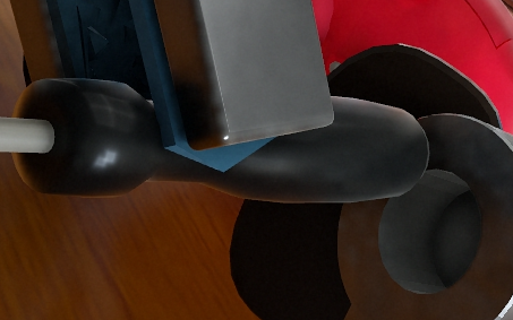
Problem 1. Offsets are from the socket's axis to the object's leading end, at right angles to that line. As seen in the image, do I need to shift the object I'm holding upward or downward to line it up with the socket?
downward

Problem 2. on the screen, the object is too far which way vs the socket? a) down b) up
b

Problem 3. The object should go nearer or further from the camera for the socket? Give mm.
Nearer, 8.2 mm.

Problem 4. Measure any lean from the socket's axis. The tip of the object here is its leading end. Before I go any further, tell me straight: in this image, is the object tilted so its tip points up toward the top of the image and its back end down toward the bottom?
Yes

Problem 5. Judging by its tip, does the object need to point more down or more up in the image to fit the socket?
down

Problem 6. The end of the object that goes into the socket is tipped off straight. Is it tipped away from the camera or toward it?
away

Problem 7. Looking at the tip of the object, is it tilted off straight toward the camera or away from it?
Away
